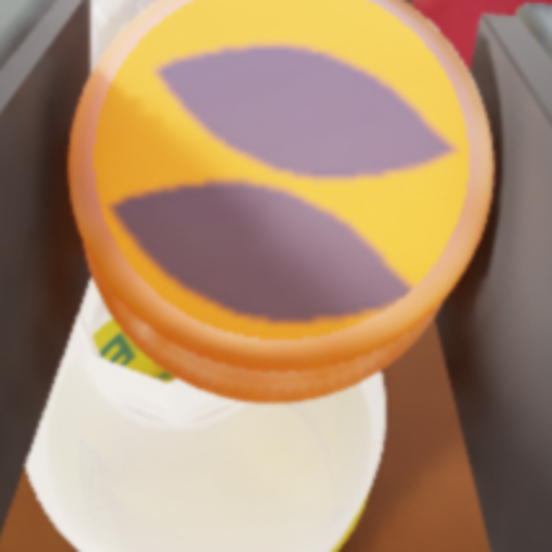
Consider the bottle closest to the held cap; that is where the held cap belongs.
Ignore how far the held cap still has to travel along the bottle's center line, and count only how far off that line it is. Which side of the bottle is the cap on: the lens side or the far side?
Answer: the lens side
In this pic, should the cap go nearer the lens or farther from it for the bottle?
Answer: Farther
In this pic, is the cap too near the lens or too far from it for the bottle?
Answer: Too near
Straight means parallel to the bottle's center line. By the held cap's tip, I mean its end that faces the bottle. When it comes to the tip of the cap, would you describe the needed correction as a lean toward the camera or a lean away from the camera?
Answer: Toward
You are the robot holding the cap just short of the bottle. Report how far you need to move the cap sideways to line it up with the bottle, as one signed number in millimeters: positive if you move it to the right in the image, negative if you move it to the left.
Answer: -11.8 mm
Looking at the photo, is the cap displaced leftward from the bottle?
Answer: No
